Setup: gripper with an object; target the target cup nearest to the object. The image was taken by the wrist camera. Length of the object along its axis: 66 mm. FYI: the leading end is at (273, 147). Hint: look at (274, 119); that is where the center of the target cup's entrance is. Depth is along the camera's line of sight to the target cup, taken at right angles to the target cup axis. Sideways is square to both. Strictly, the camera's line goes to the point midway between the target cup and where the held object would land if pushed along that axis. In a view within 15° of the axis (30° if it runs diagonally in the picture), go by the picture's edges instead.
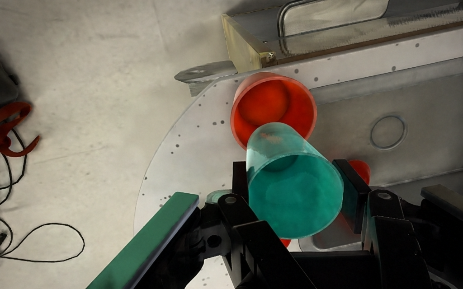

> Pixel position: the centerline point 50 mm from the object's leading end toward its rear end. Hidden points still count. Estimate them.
(288, 182)

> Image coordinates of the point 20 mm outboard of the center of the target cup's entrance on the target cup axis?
(281, 131)

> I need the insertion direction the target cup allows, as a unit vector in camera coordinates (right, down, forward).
[-0.09, -0.44, 0.89]

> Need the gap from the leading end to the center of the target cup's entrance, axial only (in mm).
4 mm

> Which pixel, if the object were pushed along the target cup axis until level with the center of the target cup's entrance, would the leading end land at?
(272, 144)

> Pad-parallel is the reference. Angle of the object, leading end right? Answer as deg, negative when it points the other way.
-2.2

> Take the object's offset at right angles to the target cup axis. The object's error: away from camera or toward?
Away from the camera.

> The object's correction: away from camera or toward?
Toward the camera.

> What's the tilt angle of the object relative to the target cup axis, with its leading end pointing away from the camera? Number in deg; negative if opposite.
+5.7

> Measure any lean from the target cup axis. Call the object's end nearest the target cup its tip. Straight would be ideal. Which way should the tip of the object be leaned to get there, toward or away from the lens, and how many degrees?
Toward the lens, 5.7°
